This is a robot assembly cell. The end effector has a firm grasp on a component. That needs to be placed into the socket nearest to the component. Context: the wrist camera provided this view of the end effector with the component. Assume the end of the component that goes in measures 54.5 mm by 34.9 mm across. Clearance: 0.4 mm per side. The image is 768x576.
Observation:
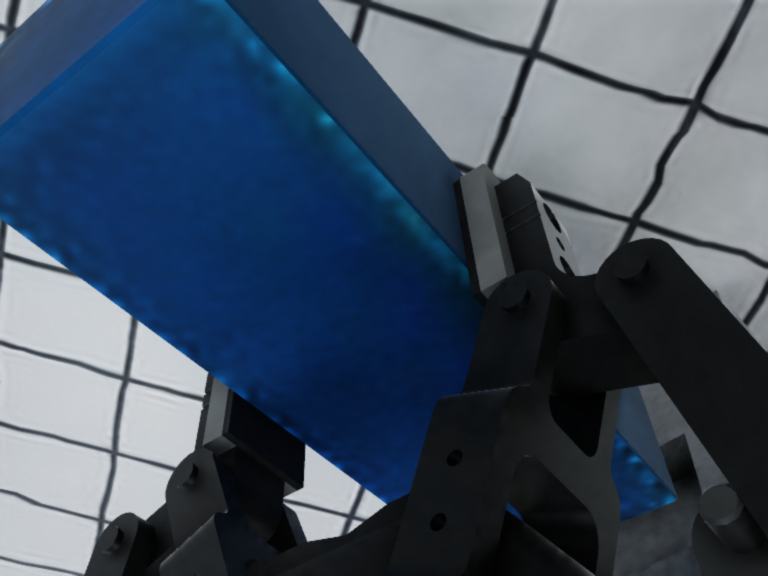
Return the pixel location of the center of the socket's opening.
(607, 526)

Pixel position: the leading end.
(562, 483)

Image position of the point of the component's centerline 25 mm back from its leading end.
(513, 437)

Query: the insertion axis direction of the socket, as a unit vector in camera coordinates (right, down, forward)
[0.68, 0.65, 0.34]

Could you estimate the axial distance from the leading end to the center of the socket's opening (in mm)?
20 mm

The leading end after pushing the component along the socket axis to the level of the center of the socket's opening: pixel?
(607, 526)

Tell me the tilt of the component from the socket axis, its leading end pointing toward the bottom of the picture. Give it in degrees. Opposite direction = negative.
-0.4

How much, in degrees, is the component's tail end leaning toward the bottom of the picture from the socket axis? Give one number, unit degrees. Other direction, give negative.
0.4

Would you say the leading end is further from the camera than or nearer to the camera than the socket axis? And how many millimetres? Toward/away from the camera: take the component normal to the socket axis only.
0 mm

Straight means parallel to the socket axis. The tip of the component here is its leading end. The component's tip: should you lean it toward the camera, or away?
toward

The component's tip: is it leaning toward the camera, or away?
away

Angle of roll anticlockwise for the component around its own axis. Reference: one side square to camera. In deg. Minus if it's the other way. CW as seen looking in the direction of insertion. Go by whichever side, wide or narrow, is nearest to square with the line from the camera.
-28.5

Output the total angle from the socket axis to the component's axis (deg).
15.1°
